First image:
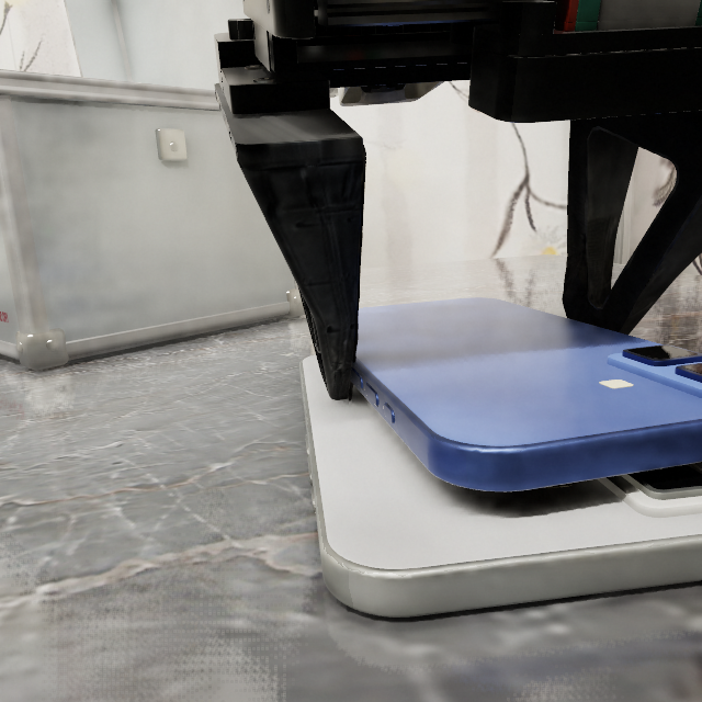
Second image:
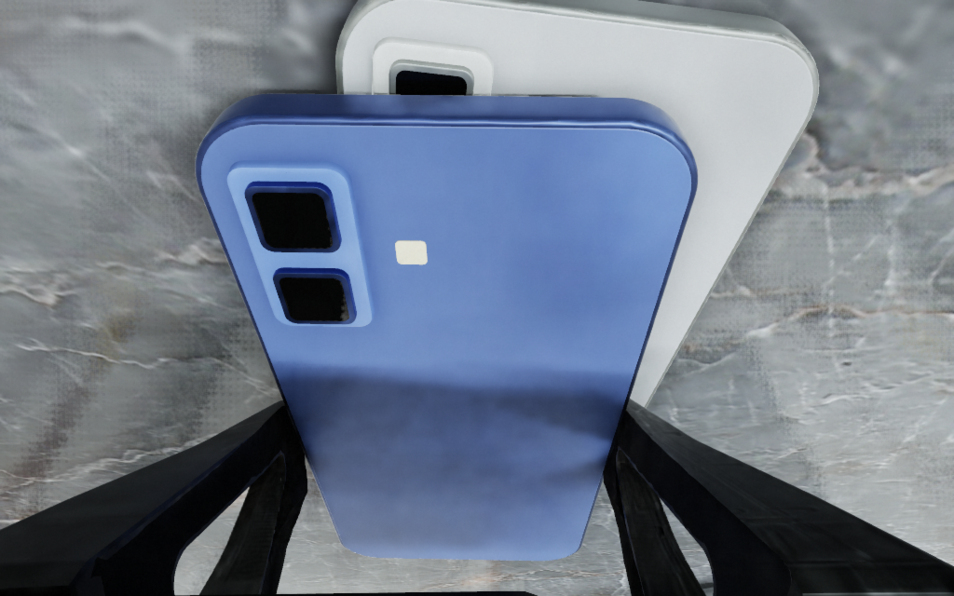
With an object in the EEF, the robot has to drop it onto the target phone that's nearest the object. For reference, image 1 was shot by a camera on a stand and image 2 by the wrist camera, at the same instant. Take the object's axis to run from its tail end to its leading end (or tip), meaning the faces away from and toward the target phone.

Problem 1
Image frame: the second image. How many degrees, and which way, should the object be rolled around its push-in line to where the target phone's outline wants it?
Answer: 6° clockwise.
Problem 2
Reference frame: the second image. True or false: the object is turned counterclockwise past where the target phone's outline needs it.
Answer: True
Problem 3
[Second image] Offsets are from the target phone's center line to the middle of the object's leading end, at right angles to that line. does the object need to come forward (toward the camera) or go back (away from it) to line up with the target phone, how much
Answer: forward, 9.1 mm
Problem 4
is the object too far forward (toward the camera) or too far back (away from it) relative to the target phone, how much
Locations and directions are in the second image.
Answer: too far back, 9.1 mm
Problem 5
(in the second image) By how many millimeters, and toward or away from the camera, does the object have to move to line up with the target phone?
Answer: 9.1 mm toward the camera.
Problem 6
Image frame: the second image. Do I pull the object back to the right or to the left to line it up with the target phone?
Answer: right
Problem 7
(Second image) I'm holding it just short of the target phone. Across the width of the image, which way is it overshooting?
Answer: To the left.
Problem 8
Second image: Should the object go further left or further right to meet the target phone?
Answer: right
